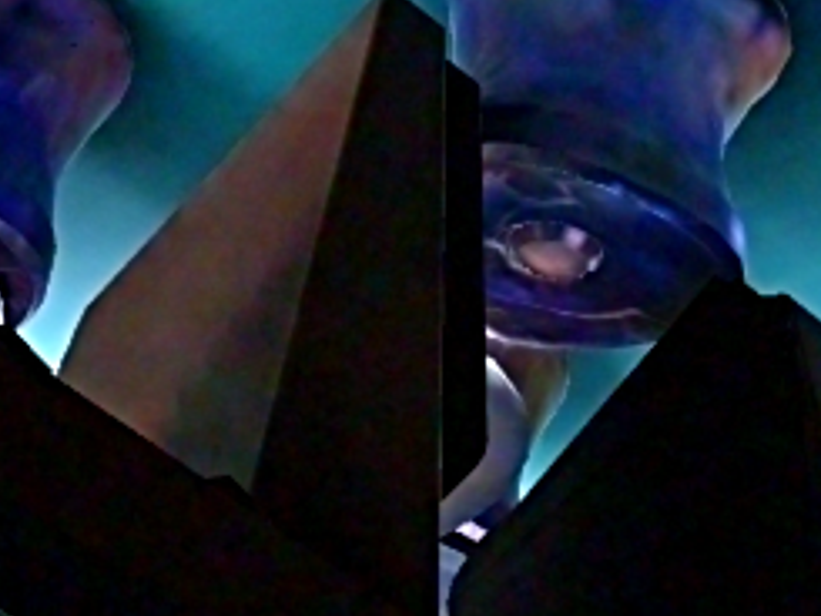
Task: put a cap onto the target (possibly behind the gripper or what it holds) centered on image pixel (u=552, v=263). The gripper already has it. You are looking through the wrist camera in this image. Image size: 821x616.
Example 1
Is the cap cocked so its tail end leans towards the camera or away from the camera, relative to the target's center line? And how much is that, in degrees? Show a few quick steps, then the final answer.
If it were straight, the cap would be seen about 64° from end-on
It's seen about 45° from end-on
Its tail end leans 64 - 45 = 19° towards the camera, so its leading end points away from the camera
=> towards, 19°
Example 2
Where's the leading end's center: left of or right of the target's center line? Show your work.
Leading end at [358, 420], target at [552, 263]
Gap along the axis ≈ 13.7 mm
Pushed straight on, it lands at [410, 228]
Its miss has a component of 146.8 px left
Scale that way ≈ 15.91 px/mm
Offset = 146.8 / 15.91 = 9.2 mm
=> left
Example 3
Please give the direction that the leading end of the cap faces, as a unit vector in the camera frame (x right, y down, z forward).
[0.12, -0.55, 0.83]
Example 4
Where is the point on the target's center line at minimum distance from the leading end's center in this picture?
[509, 457]
